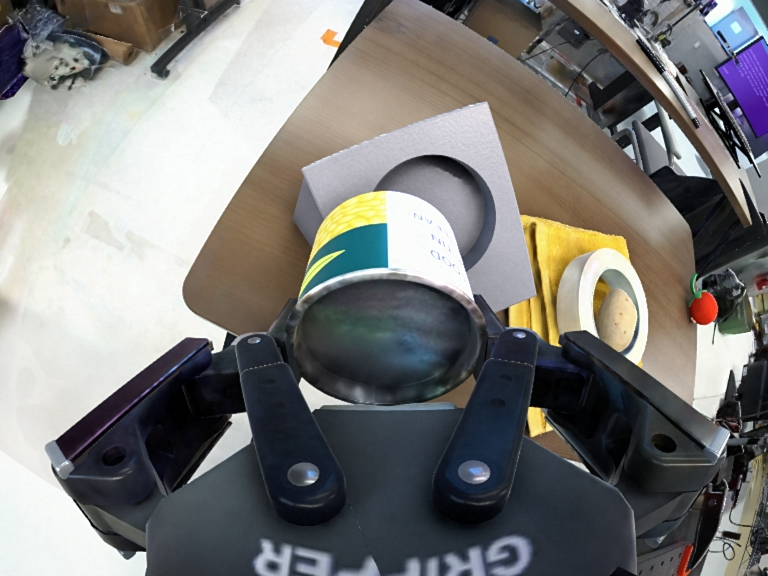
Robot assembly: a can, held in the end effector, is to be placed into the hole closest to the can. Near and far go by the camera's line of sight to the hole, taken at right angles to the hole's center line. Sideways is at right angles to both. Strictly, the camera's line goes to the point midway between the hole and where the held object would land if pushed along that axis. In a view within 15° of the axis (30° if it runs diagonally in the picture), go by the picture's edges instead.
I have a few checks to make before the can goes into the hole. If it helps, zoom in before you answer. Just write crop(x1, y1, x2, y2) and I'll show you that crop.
crop(140, 30, 570, 460)
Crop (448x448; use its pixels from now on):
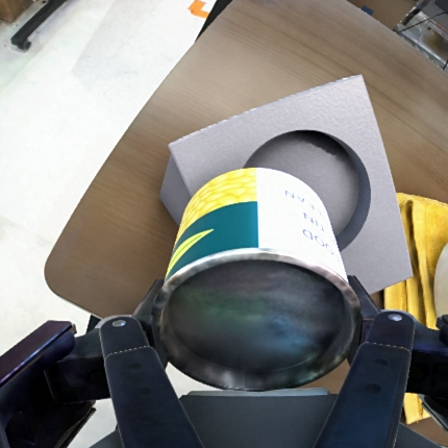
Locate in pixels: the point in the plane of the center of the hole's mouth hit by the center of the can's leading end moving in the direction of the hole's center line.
(253, 226)
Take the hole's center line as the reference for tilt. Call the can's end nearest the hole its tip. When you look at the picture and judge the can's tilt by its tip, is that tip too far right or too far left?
The tip is too far right.
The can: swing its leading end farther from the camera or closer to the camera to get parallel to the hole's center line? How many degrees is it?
11° farther
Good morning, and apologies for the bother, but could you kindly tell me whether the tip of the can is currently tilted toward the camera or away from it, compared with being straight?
Toward
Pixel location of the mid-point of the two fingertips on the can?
(255, 296)
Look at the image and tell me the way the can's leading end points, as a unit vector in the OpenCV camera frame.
[0.00, -0.63, 0.78]
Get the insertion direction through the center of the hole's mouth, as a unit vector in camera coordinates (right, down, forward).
[-0.08, -0.41, 0.91]
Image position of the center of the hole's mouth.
(305, 200)
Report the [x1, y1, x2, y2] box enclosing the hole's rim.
[235, 129, 370, 264]
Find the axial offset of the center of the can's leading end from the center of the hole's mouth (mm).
12.7
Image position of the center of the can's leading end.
(255, 236)
